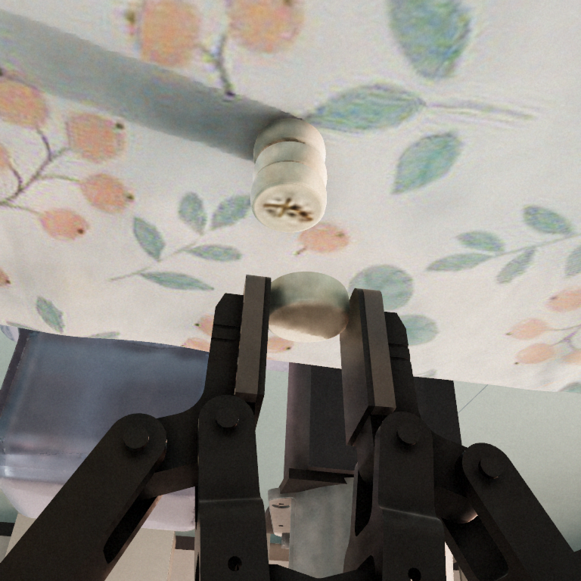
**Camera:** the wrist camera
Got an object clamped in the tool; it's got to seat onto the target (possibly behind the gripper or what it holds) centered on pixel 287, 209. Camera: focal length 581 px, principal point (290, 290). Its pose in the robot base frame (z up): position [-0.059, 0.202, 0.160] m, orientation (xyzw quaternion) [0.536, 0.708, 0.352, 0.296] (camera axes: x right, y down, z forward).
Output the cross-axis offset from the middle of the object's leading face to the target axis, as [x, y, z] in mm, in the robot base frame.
[1.4, -6.6, 0.0]

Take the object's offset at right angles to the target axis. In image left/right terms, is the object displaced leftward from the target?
No

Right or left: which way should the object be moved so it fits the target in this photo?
left

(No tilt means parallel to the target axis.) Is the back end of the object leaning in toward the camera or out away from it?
away

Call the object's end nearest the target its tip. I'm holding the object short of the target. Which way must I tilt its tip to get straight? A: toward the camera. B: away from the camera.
B

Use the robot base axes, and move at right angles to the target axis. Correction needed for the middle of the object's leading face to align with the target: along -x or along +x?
+x

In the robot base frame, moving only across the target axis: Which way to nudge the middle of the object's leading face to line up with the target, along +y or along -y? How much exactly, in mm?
-y, 6.6 mm

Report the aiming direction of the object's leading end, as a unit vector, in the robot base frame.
[-0.03, -0.02, -1.00]

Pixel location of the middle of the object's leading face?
(306, 293)

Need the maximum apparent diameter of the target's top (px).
74 px

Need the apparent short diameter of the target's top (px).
51 px

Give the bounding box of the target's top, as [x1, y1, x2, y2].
[250, 182, 324, 234]

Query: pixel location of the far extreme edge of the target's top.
(287, 234)

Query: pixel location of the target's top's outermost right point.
(325, 211)

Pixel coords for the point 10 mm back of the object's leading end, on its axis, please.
(305, 323)

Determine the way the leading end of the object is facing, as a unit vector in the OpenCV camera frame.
[0.03, -0.83, 0.55]

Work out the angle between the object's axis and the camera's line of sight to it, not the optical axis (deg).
57°

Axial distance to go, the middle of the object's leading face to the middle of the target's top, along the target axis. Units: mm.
32.3 mm

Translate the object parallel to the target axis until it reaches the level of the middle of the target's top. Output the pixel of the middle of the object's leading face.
(308, 211)

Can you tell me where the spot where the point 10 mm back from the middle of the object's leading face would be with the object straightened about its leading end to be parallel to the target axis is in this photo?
(305, 322)

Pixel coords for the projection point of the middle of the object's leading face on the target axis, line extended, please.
(283, 292)
